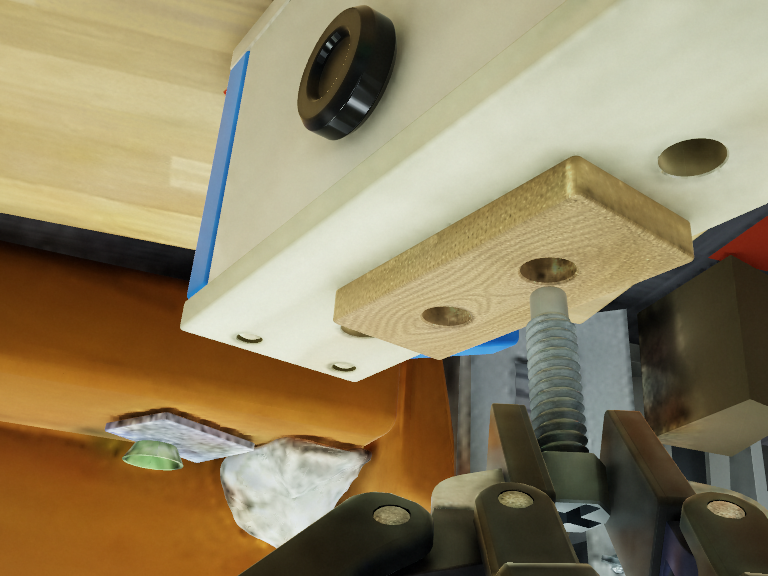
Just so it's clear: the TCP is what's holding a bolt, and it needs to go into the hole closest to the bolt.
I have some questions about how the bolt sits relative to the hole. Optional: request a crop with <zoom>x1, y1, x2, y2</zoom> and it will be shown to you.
<zoom>440, 230, 680, 470</zoom>
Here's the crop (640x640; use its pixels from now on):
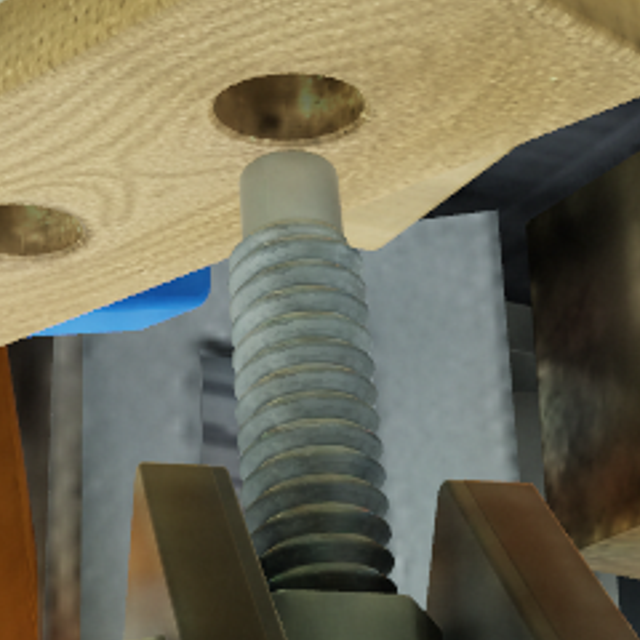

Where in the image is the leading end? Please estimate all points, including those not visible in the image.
x=287, y=174

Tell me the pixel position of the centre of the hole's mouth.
x=288, y=111

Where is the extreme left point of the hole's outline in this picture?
x=213, y=113

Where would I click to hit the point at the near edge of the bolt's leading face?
x=286, y=146

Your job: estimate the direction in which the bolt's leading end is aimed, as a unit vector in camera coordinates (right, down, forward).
[0.05, -0.82, 0.57]

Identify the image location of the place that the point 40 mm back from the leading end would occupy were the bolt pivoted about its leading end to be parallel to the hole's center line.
x=300, y=634

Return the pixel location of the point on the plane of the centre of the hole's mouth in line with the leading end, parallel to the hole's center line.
x=285, y=101

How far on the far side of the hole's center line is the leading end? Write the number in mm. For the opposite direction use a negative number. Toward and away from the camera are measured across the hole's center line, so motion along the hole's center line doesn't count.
-1.8

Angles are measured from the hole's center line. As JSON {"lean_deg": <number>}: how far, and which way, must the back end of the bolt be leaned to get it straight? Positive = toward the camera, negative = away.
{"lean_deg": -8.3}

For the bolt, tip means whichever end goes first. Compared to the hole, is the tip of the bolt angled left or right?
Left.

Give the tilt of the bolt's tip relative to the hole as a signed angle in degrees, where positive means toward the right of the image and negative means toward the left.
-2.5°

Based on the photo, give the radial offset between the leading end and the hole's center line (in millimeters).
1.8 mm
